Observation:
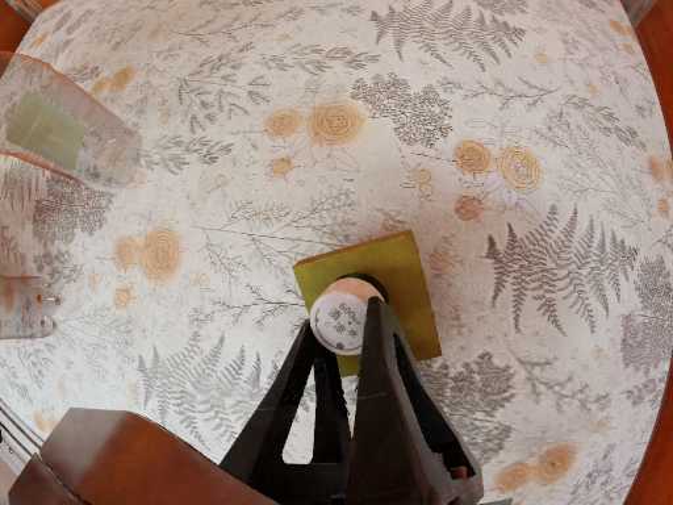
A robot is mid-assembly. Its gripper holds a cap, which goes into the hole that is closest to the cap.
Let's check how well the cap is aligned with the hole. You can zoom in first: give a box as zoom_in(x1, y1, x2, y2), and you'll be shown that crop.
zoom_in(320, 230, 460, 370)
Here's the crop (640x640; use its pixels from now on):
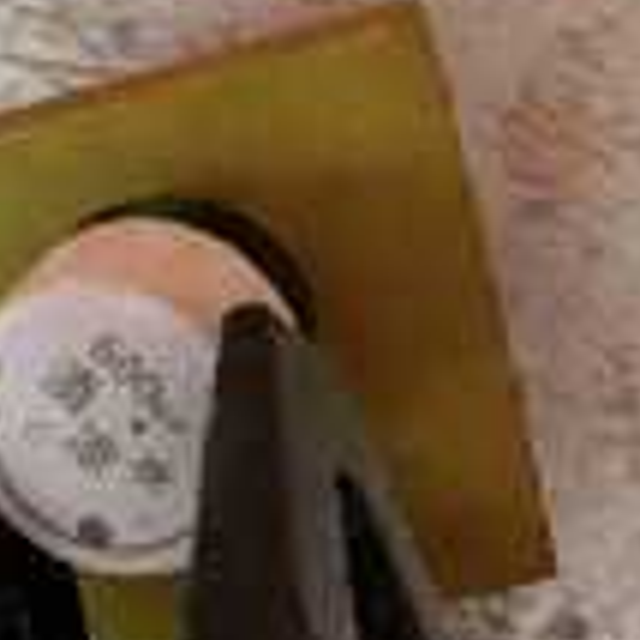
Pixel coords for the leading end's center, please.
(156, 366)
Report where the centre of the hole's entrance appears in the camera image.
(171, 335)
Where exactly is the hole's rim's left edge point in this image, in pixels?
(30, 301)
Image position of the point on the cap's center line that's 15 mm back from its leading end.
(101, 436)
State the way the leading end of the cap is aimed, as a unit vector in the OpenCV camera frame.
[0.36, -0.24, 0.90]
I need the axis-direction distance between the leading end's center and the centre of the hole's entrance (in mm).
13.9 mm
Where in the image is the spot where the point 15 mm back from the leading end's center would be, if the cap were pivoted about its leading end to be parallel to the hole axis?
(139, 435)
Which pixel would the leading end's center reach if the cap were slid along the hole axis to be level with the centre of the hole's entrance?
(169, 313)
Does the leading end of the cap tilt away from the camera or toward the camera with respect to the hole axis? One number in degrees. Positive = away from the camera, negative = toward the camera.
-4.4
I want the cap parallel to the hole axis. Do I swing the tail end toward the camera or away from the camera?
Toward
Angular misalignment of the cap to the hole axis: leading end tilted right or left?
Right
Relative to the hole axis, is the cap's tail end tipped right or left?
Left
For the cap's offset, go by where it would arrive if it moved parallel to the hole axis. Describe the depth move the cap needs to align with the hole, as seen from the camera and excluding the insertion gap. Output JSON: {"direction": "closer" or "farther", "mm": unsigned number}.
{"direction": "farther", "mm": 2.3}
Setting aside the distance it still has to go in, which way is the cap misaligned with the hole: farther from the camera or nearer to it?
Nearer
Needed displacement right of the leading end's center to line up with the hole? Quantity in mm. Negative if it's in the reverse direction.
0.7
